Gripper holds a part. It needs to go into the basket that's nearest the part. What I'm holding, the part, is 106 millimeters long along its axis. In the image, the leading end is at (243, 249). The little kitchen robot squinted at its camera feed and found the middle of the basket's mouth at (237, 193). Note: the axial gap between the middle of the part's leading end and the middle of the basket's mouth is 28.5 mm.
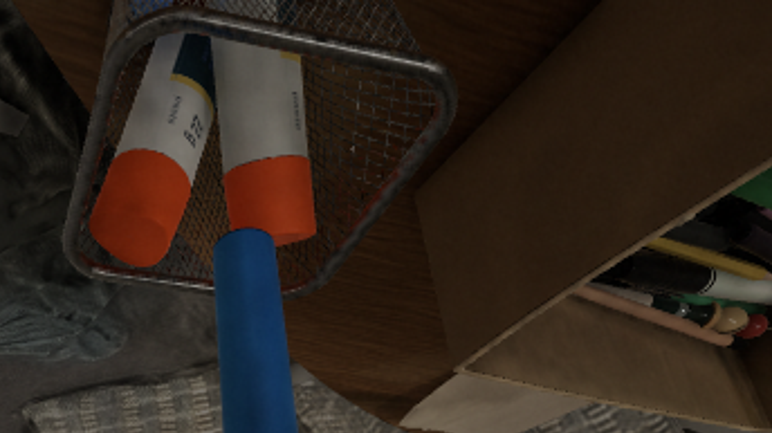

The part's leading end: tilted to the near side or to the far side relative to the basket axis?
far side
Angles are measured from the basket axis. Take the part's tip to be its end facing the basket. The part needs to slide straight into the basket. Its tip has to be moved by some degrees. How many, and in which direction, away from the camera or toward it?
2 degrees, toward the camera.
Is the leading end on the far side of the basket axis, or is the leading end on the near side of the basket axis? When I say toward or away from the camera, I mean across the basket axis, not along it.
near side
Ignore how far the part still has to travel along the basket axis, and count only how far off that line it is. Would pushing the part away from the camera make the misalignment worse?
No
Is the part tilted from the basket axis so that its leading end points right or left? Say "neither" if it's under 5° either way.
neither
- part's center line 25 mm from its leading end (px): (250, 324)
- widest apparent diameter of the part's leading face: 64 px
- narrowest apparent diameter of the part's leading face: 42 px
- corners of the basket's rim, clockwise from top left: (131, 21), (465, 88), (302, 299), (69, 270)
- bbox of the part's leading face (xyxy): [212, 227, 274, 270]
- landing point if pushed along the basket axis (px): (234, 171)
